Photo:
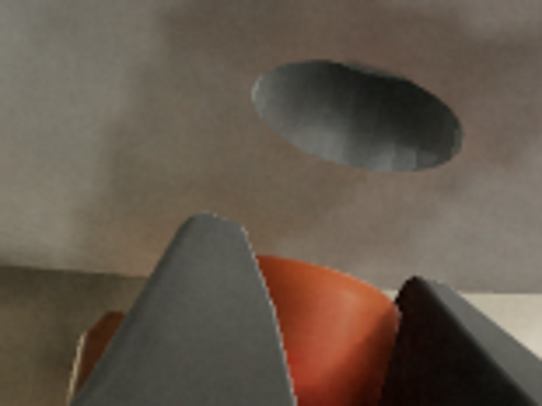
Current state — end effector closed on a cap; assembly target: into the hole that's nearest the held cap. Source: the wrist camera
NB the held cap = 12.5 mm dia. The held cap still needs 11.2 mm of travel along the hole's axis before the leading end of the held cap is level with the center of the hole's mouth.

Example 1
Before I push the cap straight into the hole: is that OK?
No. Tilt the cap's back end 5.2° toward the viewer, pivoting on its leading end. Shift the cap 0.3 cm toward the viewer. Then slide it straight in.

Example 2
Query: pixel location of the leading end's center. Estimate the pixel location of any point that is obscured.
[311, 283]

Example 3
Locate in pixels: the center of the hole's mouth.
[356, 120]

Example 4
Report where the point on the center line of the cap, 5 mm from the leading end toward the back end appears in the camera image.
[291, 355]

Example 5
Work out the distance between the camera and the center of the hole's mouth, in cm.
7.3 cm

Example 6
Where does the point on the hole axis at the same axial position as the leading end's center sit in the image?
[317, 271]

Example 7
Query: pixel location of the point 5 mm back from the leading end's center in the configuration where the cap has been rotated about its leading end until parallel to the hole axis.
[292, 353]

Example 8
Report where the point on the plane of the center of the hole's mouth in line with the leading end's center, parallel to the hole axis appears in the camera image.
[350, 136]
